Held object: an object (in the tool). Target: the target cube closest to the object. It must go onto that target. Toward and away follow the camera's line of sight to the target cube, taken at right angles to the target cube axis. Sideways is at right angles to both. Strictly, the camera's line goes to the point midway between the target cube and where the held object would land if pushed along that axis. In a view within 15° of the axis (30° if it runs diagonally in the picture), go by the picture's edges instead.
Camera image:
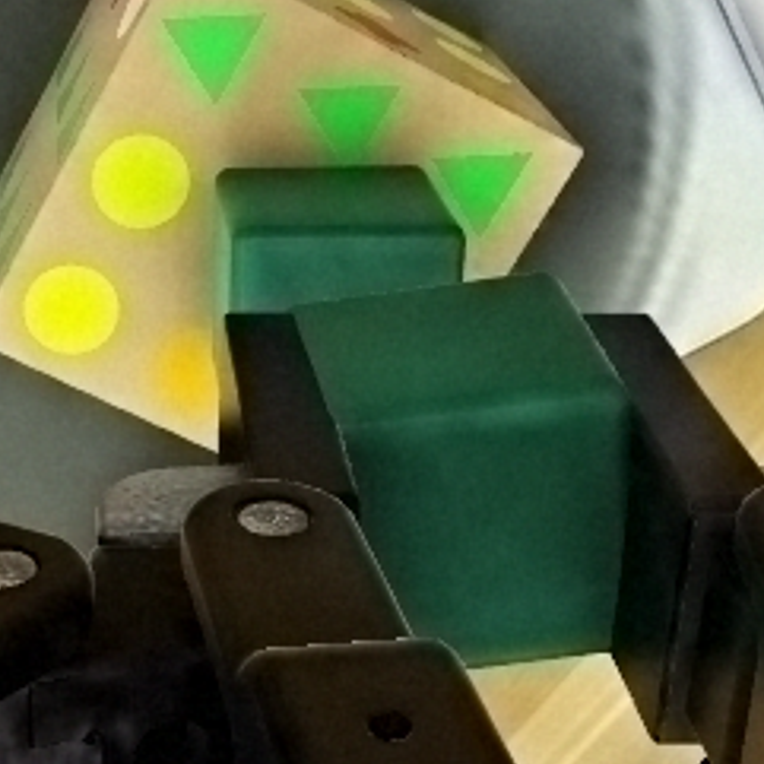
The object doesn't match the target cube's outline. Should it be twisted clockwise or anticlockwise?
clockwise
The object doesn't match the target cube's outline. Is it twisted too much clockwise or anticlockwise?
anticlockwise
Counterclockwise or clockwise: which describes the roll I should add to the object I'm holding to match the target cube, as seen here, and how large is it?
Clockwise, 7.6°.
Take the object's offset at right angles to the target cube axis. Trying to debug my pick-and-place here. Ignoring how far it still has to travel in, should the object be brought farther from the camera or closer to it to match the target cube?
Farther
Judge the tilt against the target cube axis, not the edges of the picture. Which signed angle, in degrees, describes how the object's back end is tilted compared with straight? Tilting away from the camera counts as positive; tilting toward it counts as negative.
+1.8°
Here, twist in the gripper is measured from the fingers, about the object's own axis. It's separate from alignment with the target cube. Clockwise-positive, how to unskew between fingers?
+8.3°
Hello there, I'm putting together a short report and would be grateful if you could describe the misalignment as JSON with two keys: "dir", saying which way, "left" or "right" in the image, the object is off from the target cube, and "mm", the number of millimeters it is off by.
{"dir": "right", "mm": 4.8}
